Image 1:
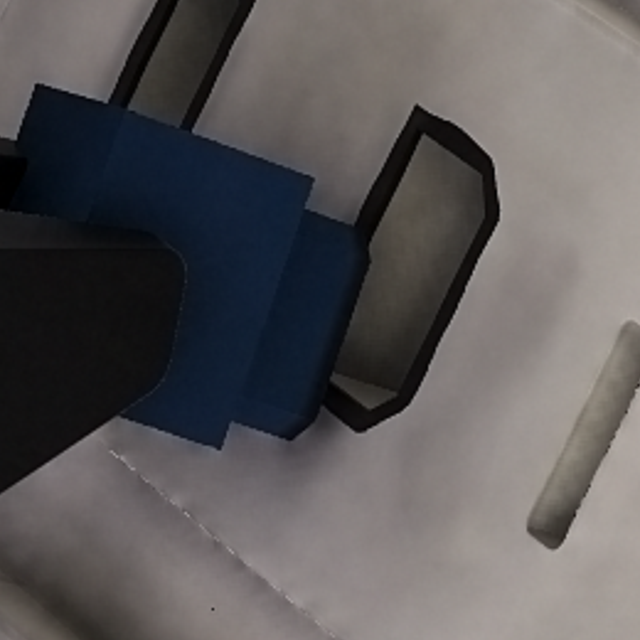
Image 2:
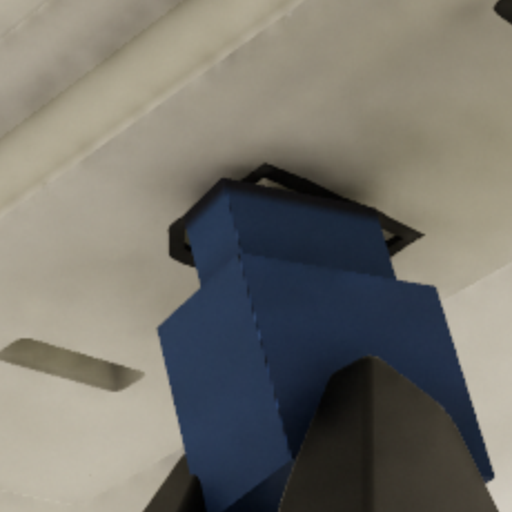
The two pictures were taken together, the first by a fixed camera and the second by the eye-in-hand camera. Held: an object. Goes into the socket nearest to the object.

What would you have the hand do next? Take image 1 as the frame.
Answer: Roll the object 12.4° clockwise, as seen from its rear end. Shift the object 6.0 mm up in the image and 5.3 mm closer to the camera. Then guide it straight in.

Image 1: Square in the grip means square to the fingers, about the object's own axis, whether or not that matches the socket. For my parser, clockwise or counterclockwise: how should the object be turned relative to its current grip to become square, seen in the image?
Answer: clockwise

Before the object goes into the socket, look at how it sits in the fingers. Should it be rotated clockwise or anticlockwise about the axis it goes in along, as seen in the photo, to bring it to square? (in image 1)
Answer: It should be rotated clockwise.
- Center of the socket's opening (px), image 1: [400, 275]
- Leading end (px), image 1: [313, 330]
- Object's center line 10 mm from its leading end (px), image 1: [210, 295]
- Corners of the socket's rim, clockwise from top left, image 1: [417, 127], [500, 186], [383, 425], [302, 362]
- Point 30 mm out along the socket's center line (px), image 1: [87, 170]
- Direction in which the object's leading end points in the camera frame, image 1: [0.69, 0.31, 0.65]
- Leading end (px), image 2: [274, 218]
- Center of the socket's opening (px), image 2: [287, 240]
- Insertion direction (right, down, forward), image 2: [-0.19, -0.88, 0.43]
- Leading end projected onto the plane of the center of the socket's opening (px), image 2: [269, 198]
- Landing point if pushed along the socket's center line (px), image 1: [333, 337]

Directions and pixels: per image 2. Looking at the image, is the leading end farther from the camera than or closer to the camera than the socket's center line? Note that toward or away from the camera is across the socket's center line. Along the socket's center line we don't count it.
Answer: Closer

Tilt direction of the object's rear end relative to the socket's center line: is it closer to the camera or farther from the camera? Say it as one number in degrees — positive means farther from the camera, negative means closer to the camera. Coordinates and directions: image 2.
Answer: -0.2

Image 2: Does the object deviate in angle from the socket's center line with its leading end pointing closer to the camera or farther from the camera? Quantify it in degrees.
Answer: Farther, 0.2°
